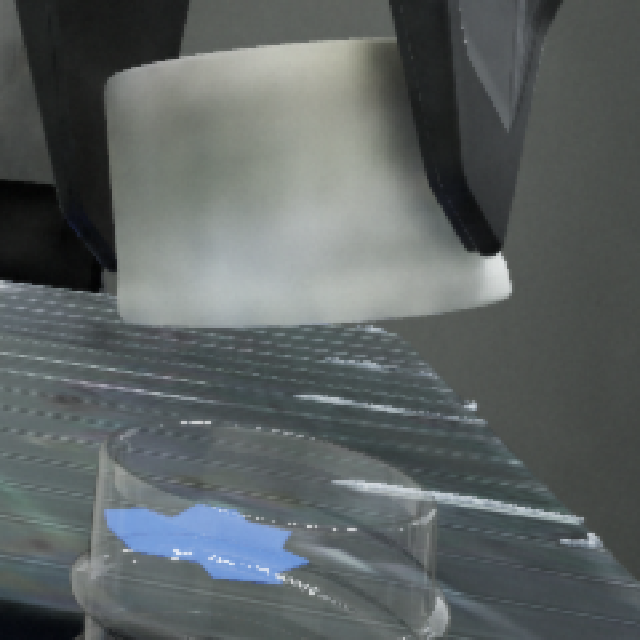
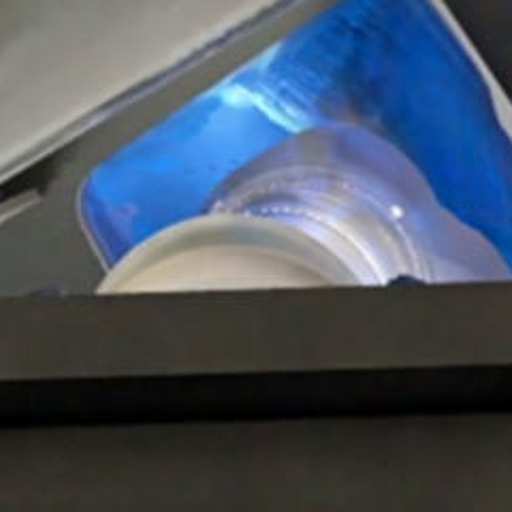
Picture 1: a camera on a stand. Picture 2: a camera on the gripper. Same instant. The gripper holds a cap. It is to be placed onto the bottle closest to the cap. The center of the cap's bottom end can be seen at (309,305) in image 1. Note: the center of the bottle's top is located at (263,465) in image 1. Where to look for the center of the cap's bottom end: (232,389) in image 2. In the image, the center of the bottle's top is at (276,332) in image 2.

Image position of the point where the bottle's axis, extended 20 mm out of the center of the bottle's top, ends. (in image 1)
(272,261)
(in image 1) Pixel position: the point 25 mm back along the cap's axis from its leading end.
(271,67)
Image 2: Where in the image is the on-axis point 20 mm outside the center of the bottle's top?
(250,373)
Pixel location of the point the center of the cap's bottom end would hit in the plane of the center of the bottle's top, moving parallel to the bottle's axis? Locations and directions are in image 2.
(254,355)
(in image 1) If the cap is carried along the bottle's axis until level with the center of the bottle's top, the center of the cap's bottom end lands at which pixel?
(303,469)
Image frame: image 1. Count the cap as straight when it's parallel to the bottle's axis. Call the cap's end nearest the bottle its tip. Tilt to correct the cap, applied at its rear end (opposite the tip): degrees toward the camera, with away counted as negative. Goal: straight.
3°
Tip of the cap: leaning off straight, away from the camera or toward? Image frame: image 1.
Toward
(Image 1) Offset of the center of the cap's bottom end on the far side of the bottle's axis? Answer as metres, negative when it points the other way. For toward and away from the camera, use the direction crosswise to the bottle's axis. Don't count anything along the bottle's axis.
+0.001
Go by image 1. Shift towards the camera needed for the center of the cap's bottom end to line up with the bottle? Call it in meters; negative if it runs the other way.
+0.001
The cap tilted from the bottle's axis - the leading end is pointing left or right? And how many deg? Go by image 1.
Right, 11°
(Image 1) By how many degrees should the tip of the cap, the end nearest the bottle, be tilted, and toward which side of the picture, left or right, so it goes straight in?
11° to the left
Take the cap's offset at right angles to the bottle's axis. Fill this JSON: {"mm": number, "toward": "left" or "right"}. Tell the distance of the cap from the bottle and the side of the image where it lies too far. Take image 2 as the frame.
{"mm": 3, "toward": "left"}
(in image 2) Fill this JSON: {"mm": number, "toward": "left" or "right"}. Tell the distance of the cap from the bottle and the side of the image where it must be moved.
{"mm": 3, "toward": "right"}
